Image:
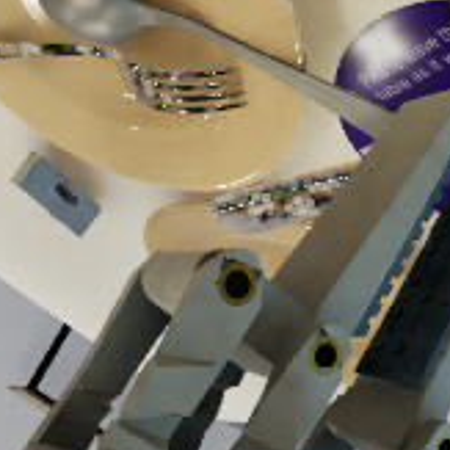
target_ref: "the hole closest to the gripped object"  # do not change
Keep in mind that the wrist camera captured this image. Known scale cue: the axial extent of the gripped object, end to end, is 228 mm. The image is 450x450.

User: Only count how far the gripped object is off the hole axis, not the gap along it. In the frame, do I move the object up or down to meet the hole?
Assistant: down
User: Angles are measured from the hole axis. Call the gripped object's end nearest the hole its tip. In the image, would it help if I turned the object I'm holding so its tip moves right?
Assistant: Yes
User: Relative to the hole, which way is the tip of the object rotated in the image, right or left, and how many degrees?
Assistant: Left, 6 degrees
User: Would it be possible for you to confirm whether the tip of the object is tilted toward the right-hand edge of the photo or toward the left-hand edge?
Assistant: It is tilted toward the left-hand edge.
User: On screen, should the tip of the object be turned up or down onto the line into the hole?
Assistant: up
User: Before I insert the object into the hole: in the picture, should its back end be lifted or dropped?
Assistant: Dropped
